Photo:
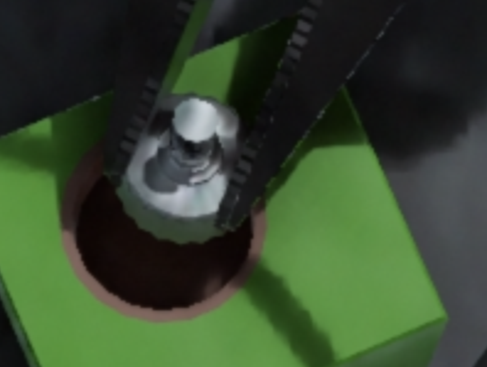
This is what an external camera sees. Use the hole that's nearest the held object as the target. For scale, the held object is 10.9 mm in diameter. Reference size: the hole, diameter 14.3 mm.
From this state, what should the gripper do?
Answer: Swing the held object's tail end 4° left and 10° down in the image, pivoting on its leading end. Move the held object 1.6 mm left and 2.5 mm down in the image. Then slide it straight in.

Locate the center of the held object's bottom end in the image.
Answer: (184, 181)

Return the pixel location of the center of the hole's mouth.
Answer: (163, 220)

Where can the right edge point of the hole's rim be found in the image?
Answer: (254, 220)

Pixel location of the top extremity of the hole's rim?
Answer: (163, 130)

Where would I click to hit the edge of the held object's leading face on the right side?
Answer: (254, 183)

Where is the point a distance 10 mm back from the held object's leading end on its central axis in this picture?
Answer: (193, 133)

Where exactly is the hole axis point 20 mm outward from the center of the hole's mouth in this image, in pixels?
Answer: (161, 170)

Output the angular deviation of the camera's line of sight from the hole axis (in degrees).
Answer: 11

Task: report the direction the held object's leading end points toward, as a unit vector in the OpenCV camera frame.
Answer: [-0.10, 0.28, 0.95]

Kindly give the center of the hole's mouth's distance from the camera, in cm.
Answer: 30.0 cm

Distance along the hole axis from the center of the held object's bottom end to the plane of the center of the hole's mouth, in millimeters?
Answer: Can't tell exactly from nearly end-on: probably 0 to 28 mm. A look from the side would help.

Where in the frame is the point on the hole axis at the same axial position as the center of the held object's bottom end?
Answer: (163, 212)

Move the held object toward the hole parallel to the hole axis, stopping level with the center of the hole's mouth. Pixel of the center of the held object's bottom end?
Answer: (184, 188)
